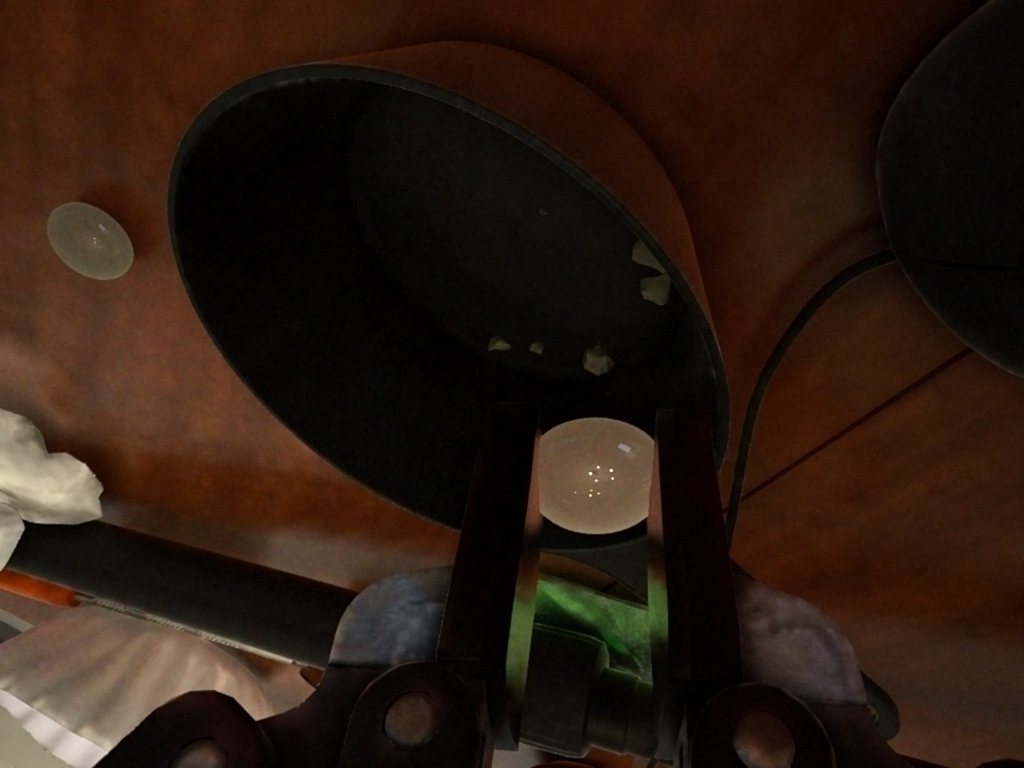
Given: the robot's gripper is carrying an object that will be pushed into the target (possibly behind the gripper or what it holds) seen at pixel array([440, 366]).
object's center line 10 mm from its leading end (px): (594, 510)
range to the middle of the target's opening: 11.4 cm
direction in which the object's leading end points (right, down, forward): [0.10, -0.67, 0.74]
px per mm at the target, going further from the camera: 4.5
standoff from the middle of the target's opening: 6.2 mm
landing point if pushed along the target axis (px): (605, 424)
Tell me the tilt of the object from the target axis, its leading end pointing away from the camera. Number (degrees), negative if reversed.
5
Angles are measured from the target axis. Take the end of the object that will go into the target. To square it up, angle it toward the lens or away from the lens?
Toward the lens
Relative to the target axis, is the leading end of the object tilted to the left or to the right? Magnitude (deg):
11° left
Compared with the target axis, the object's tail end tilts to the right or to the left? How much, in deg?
11° right
